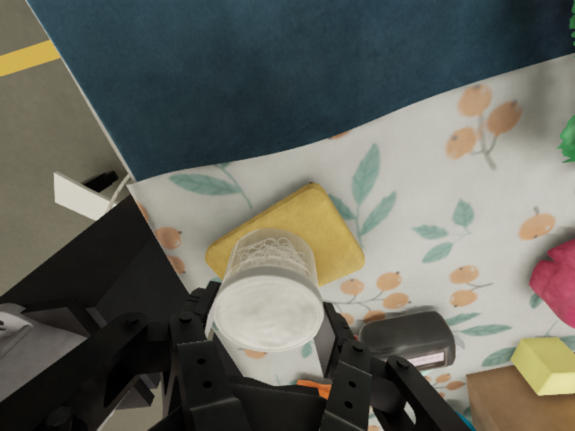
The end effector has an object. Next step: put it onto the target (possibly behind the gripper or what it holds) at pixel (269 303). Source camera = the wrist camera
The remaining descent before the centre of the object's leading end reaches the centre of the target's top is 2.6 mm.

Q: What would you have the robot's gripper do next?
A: It's lined up and straight, so push it straight on.
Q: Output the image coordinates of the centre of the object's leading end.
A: [269, 307]
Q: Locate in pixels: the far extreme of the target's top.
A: [266, 335]
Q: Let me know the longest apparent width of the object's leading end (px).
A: 107
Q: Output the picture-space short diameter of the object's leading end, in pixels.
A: 75
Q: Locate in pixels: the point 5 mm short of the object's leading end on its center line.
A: [268, 314]
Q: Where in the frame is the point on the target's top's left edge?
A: [219, 300]
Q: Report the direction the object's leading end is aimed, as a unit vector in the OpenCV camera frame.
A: [0.01, -0.49, 0.87]
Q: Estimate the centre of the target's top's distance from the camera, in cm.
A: 16.2 cm
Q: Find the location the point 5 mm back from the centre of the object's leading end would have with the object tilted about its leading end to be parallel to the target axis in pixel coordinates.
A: [268, 314]
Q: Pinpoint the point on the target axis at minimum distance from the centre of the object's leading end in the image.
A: [269, 307]
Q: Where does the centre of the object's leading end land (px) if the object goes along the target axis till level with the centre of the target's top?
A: [269, 303]
